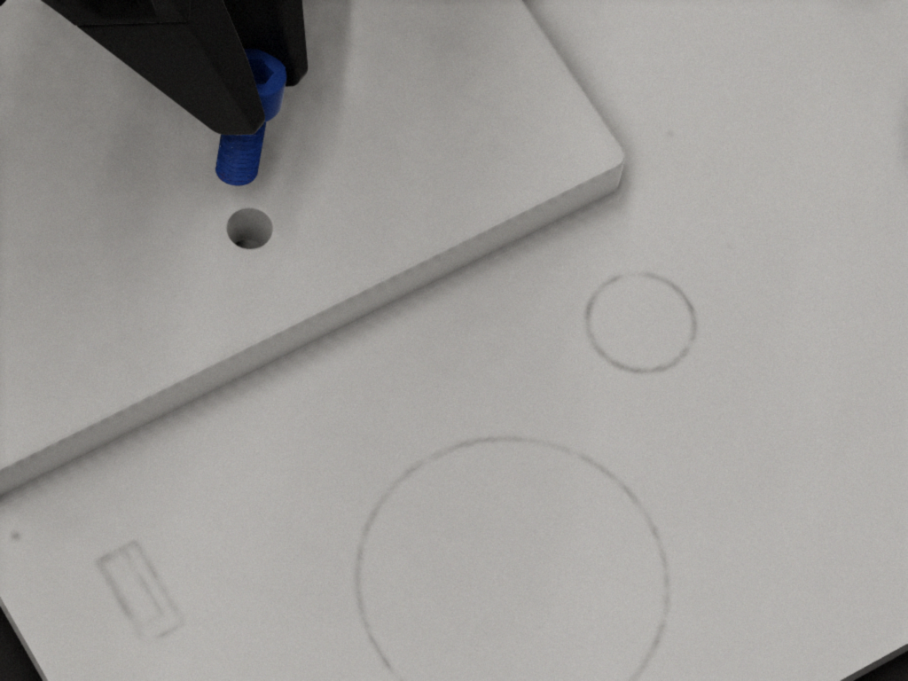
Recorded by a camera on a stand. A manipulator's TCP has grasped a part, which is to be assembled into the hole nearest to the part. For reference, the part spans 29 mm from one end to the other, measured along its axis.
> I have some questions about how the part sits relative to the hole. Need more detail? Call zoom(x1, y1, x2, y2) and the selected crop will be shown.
zoom(150, 120, 330, 300)
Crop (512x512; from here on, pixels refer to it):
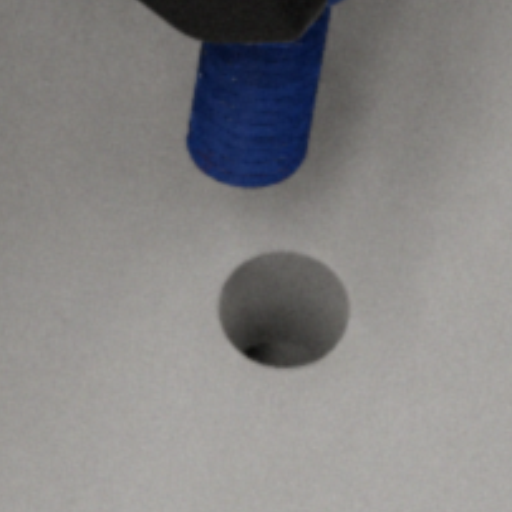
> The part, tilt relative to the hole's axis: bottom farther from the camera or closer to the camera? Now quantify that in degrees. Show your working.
If it were straight, the part would be seen about 28° from end-on
It's seen about 43° from end-on
Its upper end leans 43 - 28 = 15° farther from the camera, so its bottom points closer to the camera
Answer: 15 degrees closer
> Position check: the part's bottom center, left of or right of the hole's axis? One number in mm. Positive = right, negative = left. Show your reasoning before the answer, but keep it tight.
Bottom at x=246, y=148, hole at x=284, y=308
Gap along the axis ≈ 9.9 mm
Pushed straight in, it lands at x=241, y=214
Its miss has a component of 48.7 px left
Scale that way ≈ 14.29 px/mm
Offset = 48.7 / 14.29 = 3.4 mm
Answer: -3.4
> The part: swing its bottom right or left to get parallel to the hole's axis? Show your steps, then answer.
Bottom at x=246, y=148
10 mm back along its center line: x=262, y=50
If it were straight, that would be at x=250, y=80
The difference has a component of 10.0 px right
At about 14.6 px/mm, that's 10.0 / 14.6 = 0.7 mm
Its upper end leans asin(0.7 / 10) = 4° that way, so its bottom points left
Answer: right
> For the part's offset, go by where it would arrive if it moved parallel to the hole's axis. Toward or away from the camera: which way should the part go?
Toward the camera
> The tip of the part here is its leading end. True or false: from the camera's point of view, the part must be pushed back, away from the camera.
False
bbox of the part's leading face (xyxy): [186, 104, 305, 192]
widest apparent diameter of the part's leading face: 121 px
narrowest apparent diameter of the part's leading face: 87 px
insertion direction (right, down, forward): [-0.08, 0.43, 0.90]
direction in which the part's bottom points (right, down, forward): [-0.16, 0.64, 0.75]
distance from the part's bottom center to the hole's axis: 7.9 mm
